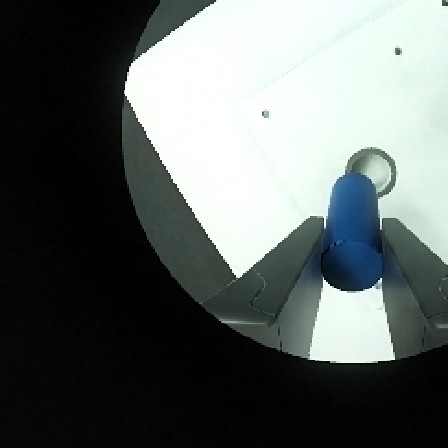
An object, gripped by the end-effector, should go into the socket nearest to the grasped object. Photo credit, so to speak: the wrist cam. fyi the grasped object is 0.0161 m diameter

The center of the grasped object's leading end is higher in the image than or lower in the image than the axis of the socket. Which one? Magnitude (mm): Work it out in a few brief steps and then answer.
Leading end at (353, 193), socket at (370, 174)
Gap along the axis ≈ 31.9 mm
Pushed straight in, it lands at (354, 179)
Its miss has a component of 5.4 px toward the bottom of the picture
Scale that way ≈ 2.34 px/mm
Offset = 5.4 / 2.34 = 2.3 mm
Answer: 2.3 mm lower
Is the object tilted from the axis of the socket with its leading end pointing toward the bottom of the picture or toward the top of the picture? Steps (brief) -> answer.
Leading end at (353, 193)
30 mm back along its center line: (352, 232)
If it were straight, that would be at (353, 213)
The difference has a component of 19.5 px toward the bottom of the picture
At about 3.36 px/mm, that's 19.5 / 3.36 = 5.8 mm
Its rear end leans asin(5.8 / 30) = 11° that way, so its leading end points toward the top of the picture
Answer: Up
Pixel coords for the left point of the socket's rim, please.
(350, 174)
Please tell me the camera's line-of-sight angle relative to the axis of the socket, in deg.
9
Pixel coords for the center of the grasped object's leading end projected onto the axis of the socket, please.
(373, 187)
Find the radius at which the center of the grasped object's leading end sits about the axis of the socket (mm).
7.3
